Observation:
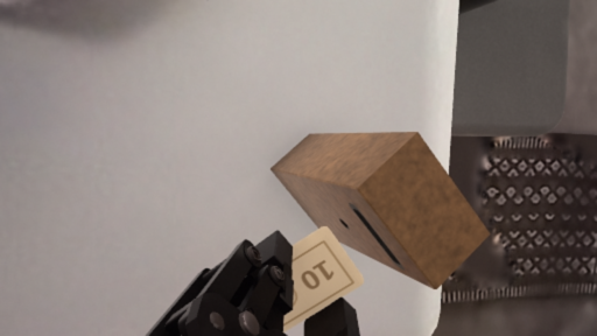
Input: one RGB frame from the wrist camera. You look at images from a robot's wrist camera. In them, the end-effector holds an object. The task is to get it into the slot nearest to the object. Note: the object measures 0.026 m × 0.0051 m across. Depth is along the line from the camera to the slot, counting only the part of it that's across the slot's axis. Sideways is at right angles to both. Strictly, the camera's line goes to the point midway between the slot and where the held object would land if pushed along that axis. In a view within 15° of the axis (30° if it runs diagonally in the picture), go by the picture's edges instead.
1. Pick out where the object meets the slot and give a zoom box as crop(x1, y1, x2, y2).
crop(210, 136, 410, 336)
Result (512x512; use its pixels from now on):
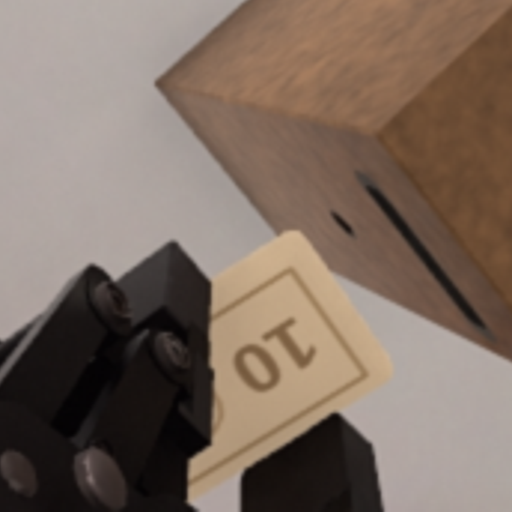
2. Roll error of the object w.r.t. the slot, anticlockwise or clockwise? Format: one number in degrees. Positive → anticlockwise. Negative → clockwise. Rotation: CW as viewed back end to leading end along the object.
-2
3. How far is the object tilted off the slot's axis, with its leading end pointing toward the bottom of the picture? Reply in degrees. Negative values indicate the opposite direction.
+12
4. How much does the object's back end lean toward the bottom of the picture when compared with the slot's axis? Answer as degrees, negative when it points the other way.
-12
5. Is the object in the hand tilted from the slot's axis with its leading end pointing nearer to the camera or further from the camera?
Nearer
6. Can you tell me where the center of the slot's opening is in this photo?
[426, 258]
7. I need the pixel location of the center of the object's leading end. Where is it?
[349, 300]
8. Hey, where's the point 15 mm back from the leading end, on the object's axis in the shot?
[256, 357]
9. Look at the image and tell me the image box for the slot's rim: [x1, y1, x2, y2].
[367, 185, 485, 328]
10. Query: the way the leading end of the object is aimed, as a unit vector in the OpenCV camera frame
[0.83, -0.54, -0.11]
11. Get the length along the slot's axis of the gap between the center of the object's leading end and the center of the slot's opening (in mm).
12
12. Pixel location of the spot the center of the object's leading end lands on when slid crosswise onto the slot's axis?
[365, 318]
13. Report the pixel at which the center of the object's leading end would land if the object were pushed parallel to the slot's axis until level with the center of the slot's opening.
[411, 240]
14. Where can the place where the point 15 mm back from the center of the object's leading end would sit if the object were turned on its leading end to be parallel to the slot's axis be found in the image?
[269, 378]
